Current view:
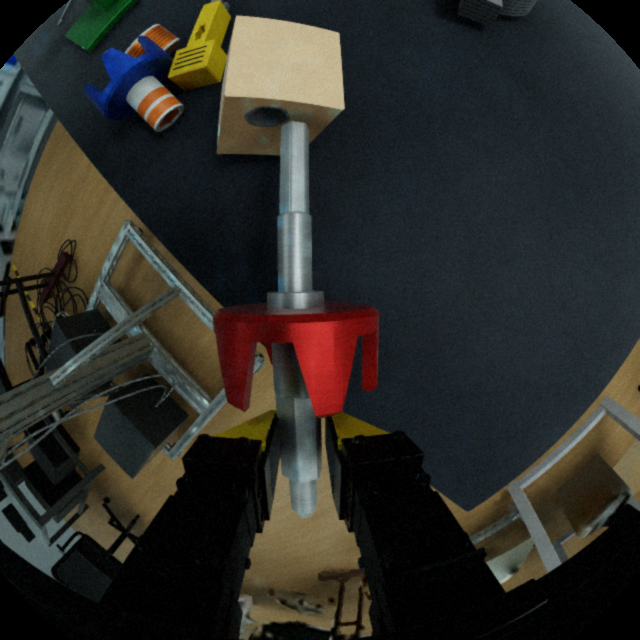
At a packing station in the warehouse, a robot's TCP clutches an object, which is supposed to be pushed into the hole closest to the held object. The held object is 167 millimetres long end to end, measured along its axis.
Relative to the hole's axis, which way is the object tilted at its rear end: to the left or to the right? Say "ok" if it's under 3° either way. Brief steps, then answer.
Leading end at (295, 126)
50 mm back along its center line: (294, 249)
If it were straight, that would be at (296, 250)
The difference has a component of 2.6 px to the left
At about 2.78 px/mm, that's 2.6 / 2.78 = 0.9 mm
Its rear end leans asin(0.9 / 50) = 1° that way, so its leading end points to the right
So: ok

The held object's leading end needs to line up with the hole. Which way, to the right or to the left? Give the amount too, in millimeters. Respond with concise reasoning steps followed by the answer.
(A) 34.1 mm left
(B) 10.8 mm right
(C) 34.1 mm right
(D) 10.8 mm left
Leading end at (295, 126), hole at (267, 117)
Gap along the axis ≈ 5.0 mm
Pushed straight in, it lands at (294, 116)
Its miss has a component of 27.8 px to the right
Scale that way ≈ 2.57 px/mm
Offset = 27.8 / 2.57 = 10.8 mm
So: D

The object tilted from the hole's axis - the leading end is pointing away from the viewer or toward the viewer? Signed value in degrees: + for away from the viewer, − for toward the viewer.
5
